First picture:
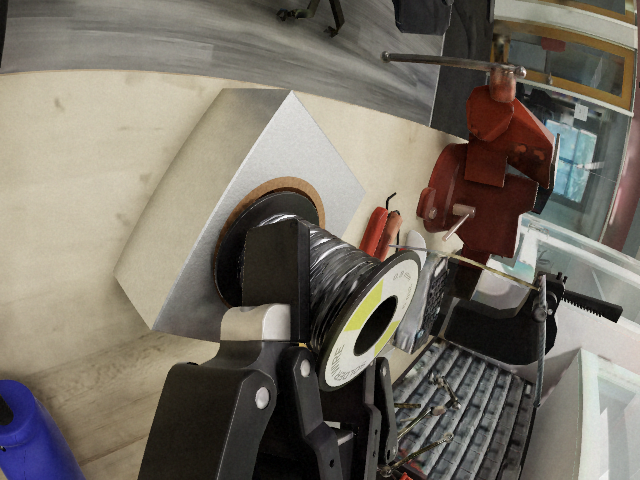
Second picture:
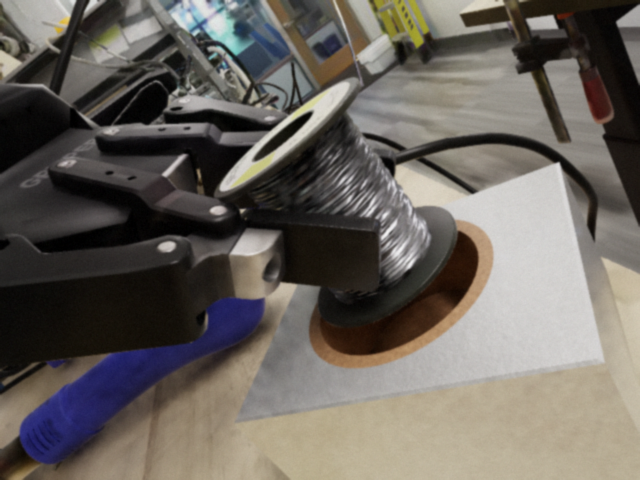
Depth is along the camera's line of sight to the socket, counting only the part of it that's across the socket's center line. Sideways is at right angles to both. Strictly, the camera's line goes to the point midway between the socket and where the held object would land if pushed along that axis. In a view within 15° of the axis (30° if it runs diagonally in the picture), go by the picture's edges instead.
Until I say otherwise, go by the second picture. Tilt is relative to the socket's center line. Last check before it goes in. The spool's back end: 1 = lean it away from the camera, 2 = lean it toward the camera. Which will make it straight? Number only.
2
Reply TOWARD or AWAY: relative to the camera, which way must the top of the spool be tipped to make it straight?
TOWARD
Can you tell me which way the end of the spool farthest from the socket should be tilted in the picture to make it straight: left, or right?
Right
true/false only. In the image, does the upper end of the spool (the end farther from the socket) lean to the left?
true
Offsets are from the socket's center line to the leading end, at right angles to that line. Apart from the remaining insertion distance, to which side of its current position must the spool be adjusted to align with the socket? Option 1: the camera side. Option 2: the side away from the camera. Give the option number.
1
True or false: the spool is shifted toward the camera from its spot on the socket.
False
